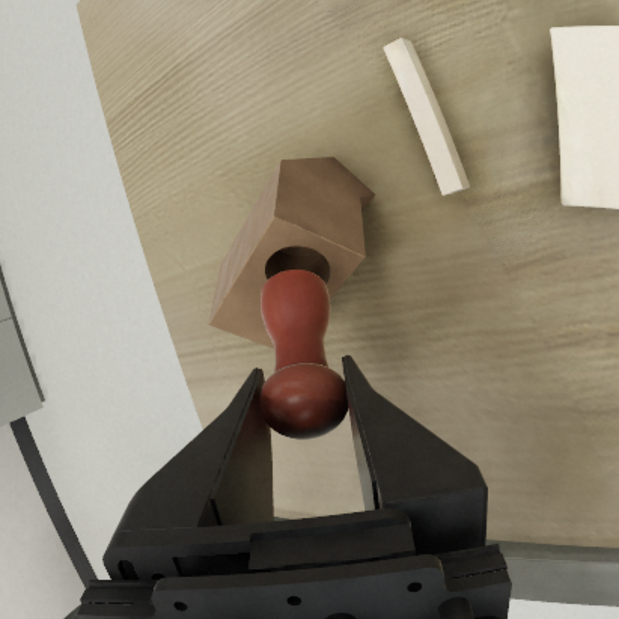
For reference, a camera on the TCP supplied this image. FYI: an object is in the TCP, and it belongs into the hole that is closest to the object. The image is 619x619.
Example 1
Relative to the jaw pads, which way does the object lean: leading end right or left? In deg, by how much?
left, 1°

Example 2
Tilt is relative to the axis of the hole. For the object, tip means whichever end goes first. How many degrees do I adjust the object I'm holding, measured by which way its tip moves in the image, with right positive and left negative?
6°

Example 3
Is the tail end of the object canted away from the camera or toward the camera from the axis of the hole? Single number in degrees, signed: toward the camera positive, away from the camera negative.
0

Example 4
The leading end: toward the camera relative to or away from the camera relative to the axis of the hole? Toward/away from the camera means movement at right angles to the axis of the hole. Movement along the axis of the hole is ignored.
toward

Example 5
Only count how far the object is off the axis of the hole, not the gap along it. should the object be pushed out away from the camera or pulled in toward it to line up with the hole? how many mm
pushed out away from the camera, 4 mm
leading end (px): (294, 293)
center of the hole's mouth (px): (297, 271)
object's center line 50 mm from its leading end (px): (304, 409)
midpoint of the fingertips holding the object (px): (307, 378)
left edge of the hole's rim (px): (264, 269)
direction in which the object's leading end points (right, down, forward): [-0.06, -0.77, 0.63]
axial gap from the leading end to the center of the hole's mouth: 16 mm
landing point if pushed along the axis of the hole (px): (296, 264)
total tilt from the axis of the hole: 6°
